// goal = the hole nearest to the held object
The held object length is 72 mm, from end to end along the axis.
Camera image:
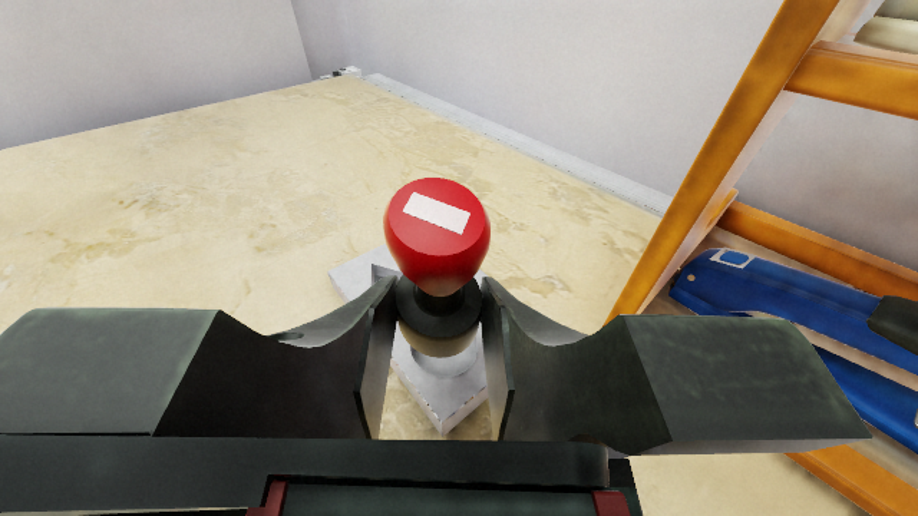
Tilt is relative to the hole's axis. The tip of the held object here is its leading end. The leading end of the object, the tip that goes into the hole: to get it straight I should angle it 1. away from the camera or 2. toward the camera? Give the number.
2
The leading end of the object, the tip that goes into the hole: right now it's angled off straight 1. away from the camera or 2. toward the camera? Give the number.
1
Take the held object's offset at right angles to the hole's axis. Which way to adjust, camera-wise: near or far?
Far.
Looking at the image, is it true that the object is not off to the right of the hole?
Yes
